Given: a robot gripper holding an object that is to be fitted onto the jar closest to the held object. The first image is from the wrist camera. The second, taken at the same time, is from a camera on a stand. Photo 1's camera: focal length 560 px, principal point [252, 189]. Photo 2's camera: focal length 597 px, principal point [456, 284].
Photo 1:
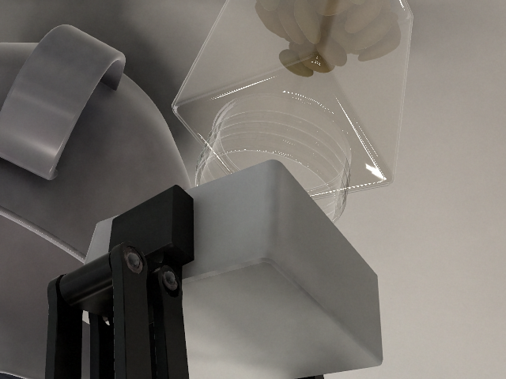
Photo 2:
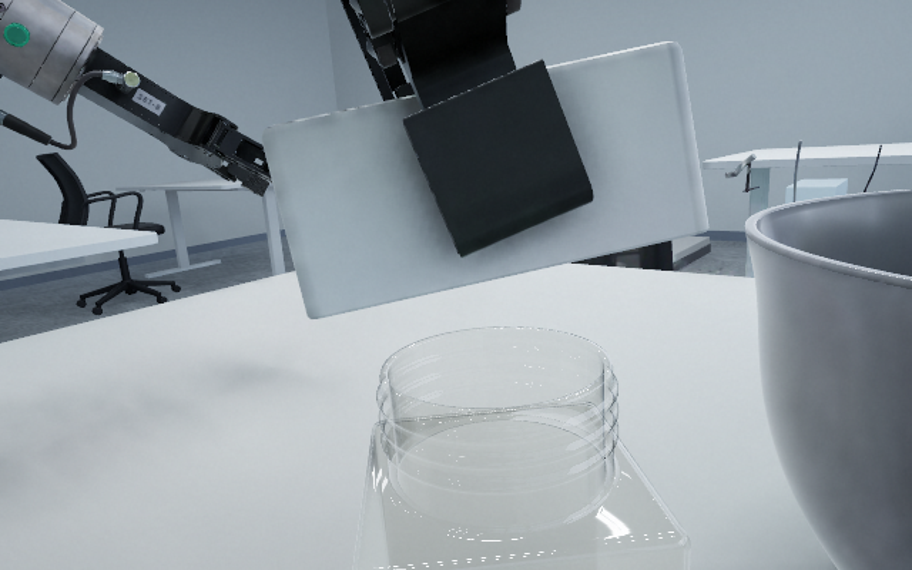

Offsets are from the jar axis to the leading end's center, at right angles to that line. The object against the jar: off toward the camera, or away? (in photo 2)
toward the camera
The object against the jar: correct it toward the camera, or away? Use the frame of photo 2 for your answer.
away
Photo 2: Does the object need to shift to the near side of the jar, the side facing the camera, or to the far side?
far
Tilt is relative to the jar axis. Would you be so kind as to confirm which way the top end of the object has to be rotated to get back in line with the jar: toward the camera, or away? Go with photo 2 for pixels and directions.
Toward
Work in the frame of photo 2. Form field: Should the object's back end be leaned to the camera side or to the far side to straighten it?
The back end should be leaned 4° to the camera side.
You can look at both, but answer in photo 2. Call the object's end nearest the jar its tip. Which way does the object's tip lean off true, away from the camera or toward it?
Toward
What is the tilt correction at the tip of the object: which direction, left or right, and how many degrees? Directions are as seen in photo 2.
Left, 9°
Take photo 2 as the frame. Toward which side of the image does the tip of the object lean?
Right
